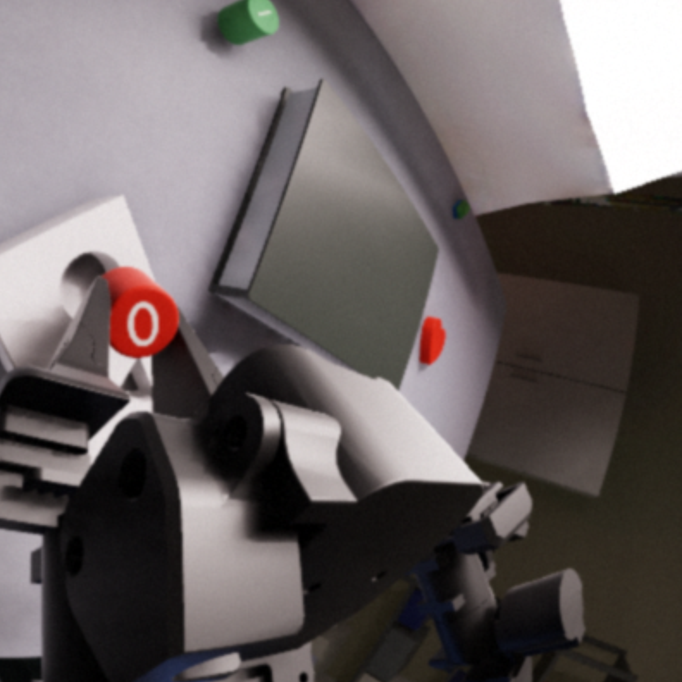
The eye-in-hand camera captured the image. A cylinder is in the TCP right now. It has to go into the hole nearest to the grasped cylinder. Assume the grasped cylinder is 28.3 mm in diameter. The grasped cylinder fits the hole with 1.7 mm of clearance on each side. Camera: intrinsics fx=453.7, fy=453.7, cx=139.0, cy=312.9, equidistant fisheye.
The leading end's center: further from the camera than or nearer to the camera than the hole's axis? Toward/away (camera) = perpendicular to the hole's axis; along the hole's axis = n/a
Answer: further

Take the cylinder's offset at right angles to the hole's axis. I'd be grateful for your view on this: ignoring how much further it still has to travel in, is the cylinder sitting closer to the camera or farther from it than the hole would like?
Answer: farther

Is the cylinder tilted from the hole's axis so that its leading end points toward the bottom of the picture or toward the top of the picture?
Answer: up

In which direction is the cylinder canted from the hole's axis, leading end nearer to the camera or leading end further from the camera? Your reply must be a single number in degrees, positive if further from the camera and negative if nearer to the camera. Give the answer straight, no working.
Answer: 11
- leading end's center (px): [122, 298]
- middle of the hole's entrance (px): [93, 288]
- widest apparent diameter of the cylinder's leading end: 68 px
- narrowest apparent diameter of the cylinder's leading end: 62 px
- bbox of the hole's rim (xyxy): [59, 251, 125, 324]
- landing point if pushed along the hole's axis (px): [106, 294]
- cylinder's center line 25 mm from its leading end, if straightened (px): [156, 307]
